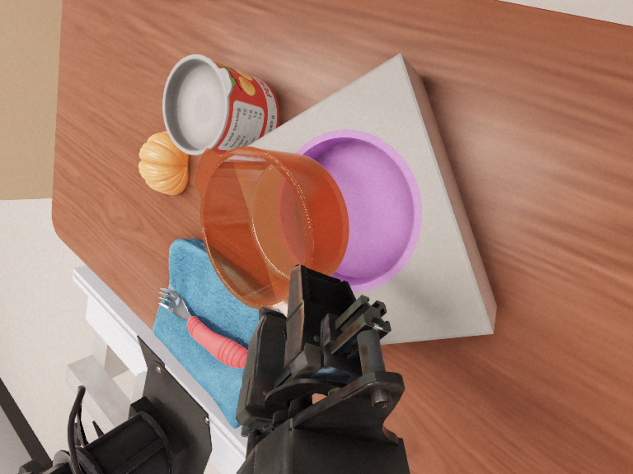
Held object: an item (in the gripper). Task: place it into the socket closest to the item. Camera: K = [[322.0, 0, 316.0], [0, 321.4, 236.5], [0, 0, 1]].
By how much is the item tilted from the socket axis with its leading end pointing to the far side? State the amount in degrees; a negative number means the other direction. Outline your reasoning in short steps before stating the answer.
Leading end at (295, 221)
30 mm back along its center line: (258, 229)
If it were straight, that would be at (263, 227)
The difference has a component of 5.6 px to the far side
At about 1.4 px/mm, that's 5.6 / 1.4 = 4.0 mm
Its back end leans asin(4.0 / 30) = 8° that way, so its leading end points to the near side
Answer: -8

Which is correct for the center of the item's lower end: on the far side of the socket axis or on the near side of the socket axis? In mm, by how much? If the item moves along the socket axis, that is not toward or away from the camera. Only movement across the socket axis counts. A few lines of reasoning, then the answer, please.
Leading end at (295, 221), socket at (339, 213)
Gap along the axis ≈ 5.8 mm
Pushed straight in, it lands at (300, 220)
Its miss has a component of 39.5 px to the far side
Scale that way ≈ 1.41 px/mm
Offset = 39.5 / 1.41 = 28.0 mm
Answer: 28.0 mm to the far side

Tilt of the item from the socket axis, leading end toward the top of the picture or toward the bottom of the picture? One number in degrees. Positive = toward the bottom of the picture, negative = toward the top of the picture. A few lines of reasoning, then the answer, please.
Leading end at (295, 221)
30 mm back along its center line: (258, 229)
If it were straight, that would be at (263, 227)
The difference has a component of 1.1 px toward the bottom of the picture
At about 1.84 px/mm, that's 1.1 / 1.84 = 0.6 mm
Its back end leans asin(0.6 / 30) = 1° that way, so its leading end points toward the top of the picture
Answer: -1

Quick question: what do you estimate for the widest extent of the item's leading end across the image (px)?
131

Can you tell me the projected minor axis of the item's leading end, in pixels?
97

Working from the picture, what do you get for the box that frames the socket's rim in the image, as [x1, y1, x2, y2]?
[280, 137, 413, 285]

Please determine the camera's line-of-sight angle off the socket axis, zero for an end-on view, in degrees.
27

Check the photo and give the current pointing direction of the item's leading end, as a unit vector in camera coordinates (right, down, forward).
[0.62, -0.18, 0.77]
